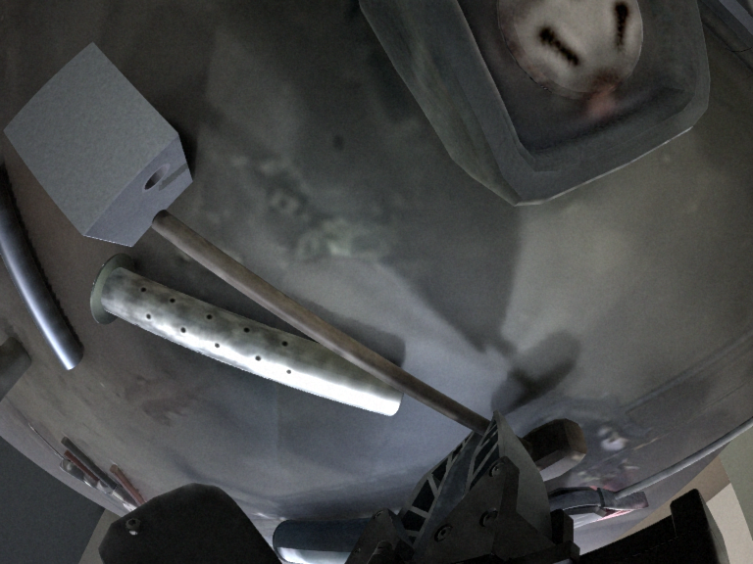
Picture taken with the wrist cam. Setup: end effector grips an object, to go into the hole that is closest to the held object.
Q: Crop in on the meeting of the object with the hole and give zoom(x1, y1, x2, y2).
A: zoom(100, 110, 260, 270)
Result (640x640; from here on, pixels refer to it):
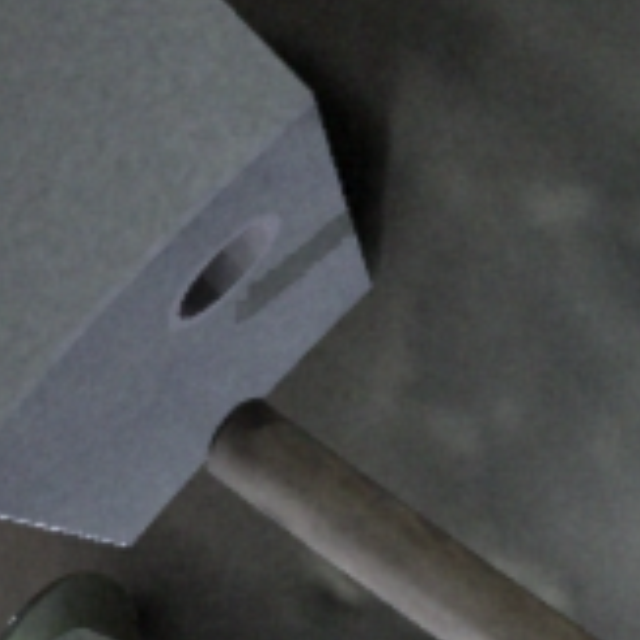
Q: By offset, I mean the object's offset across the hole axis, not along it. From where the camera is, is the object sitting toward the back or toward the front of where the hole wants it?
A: back
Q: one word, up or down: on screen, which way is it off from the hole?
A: down
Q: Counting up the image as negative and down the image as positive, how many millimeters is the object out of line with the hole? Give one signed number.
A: +8 mm
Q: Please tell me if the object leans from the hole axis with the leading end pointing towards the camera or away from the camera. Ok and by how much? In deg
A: Away, 5.4 degrees
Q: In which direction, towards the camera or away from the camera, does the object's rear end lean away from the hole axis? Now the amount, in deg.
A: Towards, 5.4 degrees
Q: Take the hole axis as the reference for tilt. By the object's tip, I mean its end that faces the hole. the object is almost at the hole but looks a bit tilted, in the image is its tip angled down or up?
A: its tip is angled down.
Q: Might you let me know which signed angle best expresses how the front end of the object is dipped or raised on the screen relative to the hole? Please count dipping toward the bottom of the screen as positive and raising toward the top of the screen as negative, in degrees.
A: +9.4°
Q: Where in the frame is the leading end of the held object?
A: [228, 430]
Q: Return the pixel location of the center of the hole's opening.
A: [224, 271]
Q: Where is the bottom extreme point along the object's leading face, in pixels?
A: [202, 468]
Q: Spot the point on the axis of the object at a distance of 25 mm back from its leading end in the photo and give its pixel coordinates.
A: [472, 600]
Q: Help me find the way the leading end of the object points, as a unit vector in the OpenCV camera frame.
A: [-0.79, -0.54, -0.28]
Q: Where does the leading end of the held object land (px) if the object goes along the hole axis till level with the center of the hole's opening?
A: [169, 368]
